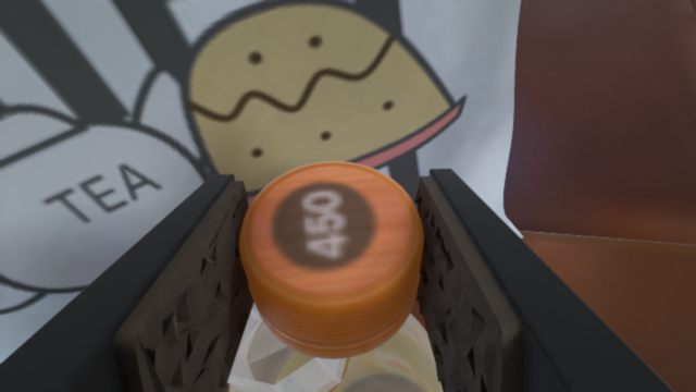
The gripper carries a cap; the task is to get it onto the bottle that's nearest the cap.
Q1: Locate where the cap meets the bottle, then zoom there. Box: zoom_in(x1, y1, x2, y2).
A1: zoom_in(140, 12, 520, 392)
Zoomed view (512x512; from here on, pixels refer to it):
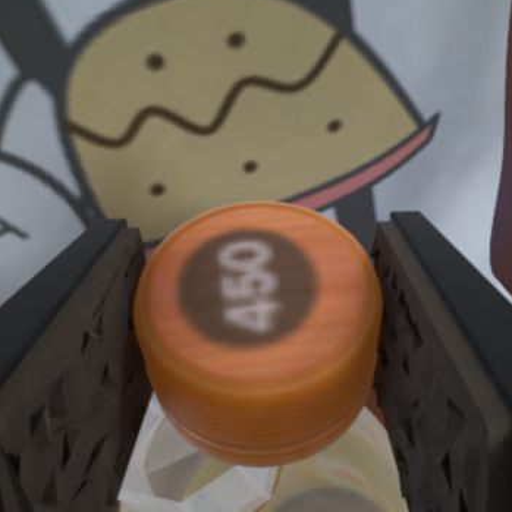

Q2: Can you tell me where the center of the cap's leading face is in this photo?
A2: (263, 359)

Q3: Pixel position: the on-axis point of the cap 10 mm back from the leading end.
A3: (260, 322)

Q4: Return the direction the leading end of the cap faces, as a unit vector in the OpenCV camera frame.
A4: [0.02, 0.64, 0.76]

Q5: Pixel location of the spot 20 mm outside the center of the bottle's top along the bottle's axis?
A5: (121, 360)

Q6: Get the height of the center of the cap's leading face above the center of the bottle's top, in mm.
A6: 4.0

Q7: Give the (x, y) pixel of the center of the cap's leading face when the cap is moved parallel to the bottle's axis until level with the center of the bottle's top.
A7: (269, 371)

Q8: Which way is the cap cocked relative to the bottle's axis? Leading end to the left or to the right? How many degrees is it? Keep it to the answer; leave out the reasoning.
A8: 11° left

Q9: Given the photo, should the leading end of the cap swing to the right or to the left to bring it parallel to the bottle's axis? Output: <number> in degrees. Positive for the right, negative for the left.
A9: 11

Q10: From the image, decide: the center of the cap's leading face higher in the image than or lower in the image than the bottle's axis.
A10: Higher

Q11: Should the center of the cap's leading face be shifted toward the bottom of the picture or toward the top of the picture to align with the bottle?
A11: Down

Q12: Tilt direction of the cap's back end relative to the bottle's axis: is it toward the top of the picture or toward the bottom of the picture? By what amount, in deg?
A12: 3° up
